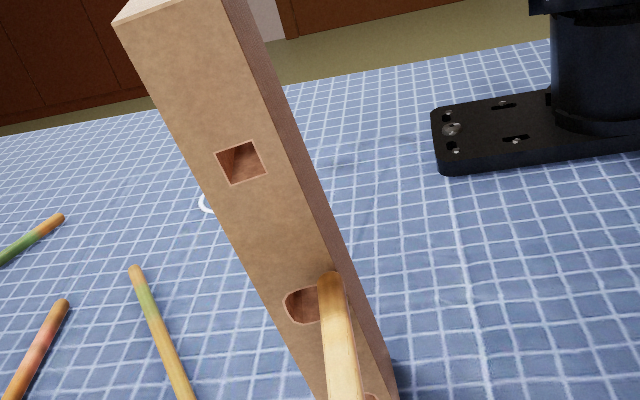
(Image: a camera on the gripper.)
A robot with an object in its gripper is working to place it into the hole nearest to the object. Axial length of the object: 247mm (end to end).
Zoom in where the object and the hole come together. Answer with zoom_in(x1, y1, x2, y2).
zoom_in(210, 210, 400, 400)
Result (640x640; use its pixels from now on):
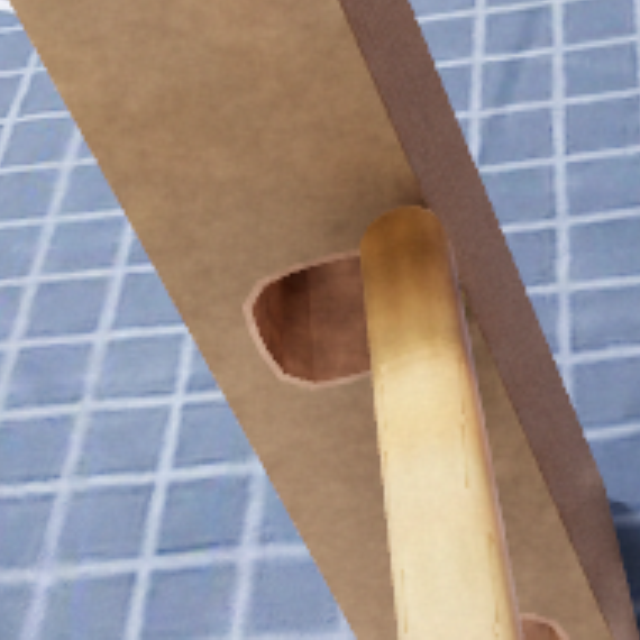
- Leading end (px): (404, 233)
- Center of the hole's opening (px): (335, 321)
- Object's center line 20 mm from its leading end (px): (426, 384)
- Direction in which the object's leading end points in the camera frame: [-0.06, -0.40, 0.91]
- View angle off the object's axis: 31.8 deg
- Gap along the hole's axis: 1.9 mm
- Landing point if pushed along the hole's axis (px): (402, 218)

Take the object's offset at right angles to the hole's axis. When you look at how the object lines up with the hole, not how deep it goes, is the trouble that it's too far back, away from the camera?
No

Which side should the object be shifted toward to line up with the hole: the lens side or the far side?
the far side

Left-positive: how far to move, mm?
6.3 mm

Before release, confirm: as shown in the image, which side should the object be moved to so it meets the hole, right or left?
Left

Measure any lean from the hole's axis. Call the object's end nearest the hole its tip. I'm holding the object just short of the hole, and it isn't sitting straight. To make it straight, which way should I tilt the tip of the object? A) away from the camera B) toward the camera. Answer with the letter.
B

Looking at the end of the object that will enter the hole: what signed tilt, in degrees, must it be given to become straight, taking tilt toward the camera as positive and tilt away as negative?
9.1°
